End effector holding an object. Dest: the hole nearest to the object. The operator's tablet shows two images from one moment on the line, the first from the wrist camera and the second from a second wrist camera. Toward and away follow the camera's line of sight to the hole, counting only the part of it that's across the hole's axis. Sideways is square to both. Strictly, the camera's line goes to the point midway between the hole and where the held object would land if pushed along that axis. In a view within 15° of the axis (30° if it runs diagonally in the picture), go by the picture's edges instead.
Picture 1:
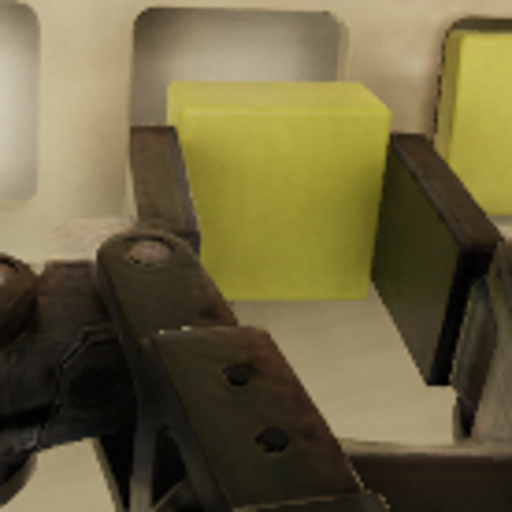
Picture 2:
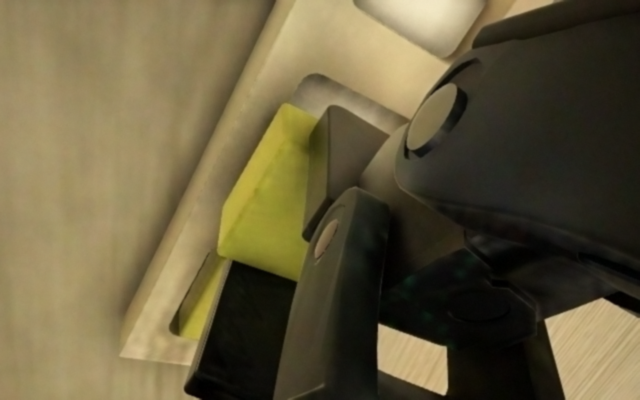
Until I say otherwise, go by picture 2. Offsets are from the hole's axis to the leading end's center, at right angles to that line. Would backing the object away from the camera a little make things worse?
No
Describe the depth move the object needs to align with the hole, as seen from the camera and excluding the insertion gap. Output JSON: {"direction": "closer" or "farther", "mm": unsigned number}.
{"direction": "farther", "mm": 3.7}
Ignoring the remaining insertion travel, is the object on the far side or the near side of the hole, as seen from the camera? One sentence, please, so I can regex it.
It is on the near side.
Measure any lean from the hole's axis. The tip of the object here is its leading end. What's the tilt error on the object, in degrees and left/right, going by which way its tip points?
10° right
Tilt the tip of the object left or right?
Left
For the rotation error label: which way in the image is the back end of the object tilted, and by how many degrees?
Left, 10°
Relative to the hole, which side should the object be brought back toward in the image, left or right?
Right
